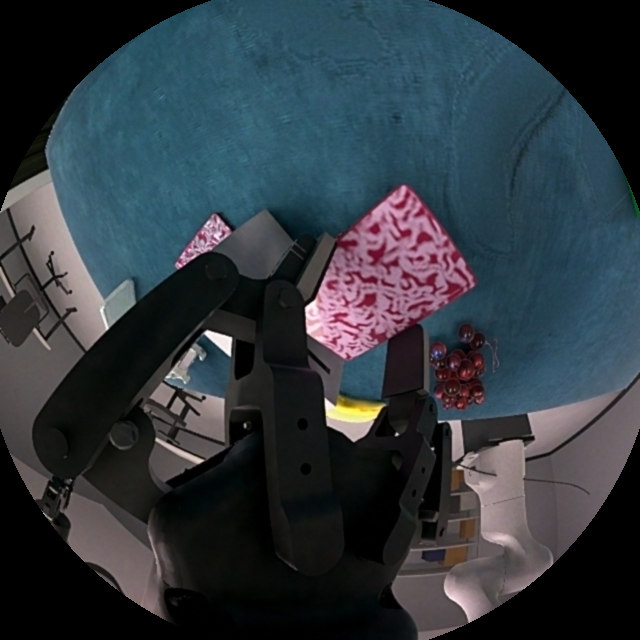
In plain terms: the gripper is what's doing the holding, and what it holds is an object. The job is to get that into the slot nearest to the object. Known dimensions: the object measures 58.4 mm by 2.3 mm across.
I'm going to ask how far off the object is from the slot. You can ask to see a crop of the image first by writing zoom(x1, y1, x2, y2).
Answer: zoom(240, 100, 590, 450)
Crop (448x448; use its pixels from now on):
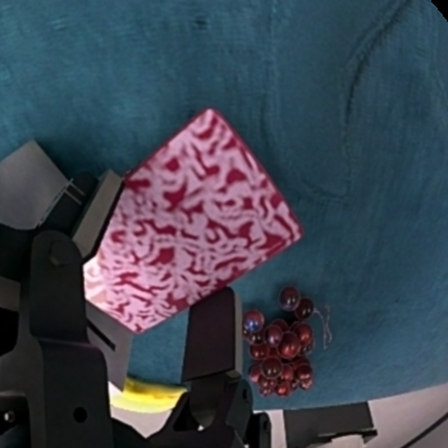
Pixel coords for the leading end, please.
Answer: (92, 301)
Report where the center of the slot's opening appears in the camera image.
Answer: (72, 307)
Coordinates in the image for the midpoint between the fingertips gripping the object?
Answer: (164, 254)
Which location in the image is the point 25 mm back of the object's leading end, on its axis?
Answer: (131, 272)
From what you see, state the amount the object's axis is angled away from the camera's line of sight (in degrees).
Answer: 50
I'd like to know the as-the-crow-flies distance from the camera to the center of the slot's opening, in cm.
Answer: 14.0 cm
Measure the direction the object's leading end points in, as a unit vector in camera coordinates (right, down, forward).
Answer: [-0.64, 0.48, 0.59]
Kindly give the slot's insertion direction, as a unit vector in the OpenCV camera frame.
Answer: [-0.78, 0.35, 0.52]
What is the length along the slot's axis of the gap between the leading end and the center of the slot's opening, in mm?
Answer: 12
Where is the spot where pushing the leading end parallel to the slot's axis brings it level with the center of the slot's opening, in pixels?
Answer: (73, 308)
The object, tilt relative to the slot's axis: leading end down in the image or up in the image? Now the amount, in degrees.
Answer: 10 degrees down
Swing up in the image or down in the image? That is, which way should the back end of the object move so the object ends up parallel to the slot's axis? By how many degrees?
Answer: 10 degrees down
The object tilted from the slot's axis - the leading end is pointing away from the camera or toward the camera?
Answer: Away
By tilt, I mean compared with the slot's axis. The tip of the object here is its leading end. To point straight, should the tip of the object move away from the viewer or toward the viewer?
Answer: toward
